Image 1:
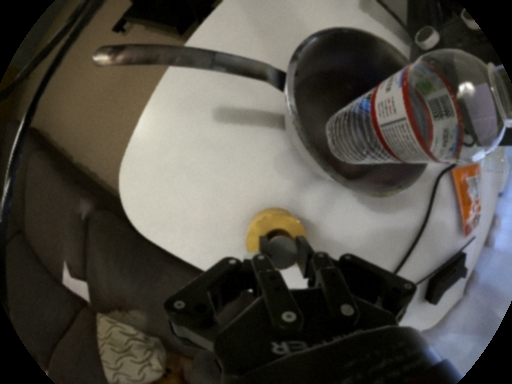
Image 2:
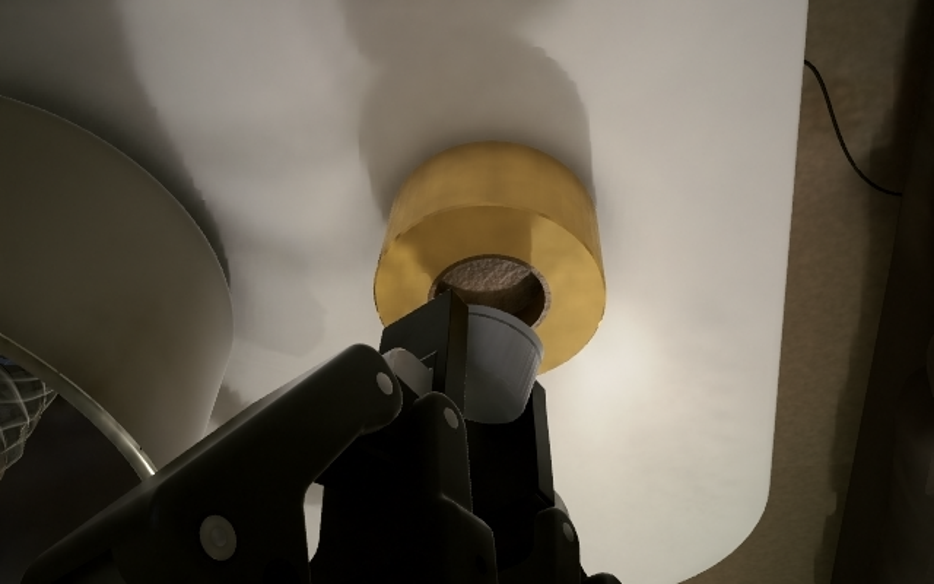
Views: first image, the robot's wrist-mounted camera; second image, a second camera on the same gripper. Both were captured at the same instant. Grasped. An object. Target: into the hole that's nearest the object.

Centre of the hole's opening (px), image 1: (277, 244)
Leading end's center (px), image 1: (279, 251)
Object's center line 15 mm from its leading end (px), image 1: (282, 252)
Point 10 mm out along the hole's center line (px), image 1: (278, 248)
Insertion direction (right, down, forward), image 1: [-0.01, -0.12, 0.99]
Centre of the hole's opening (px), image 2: (488, 302)
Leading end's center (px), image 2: (488, 340)
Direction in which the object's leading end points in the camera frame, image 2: [0.34, -0.74, 0.58]
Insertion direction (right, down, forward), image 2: [0.06, -0.63, 0.77]
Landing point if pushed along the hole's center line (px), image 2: (490, 299)
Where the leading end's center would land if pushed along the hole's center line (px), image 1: (277, 245)
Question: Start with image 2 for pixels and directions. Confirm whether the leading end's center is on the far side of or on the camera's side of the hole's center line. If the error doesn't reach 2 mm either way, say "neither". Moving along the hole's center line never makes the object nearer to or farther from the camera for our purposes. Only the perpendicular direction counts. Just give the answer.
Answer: neither
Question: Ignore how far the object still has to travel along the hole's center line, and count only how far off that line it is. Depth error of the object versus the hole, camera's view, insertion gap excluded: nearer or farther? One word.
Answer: nearer
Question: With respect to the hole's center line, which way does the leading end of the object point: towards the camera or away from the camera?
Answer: Towards
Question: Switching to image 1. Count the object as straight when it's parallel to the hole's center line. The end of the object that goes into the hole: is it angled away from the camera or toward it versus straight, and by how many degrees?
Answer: Away from the camera, 19°
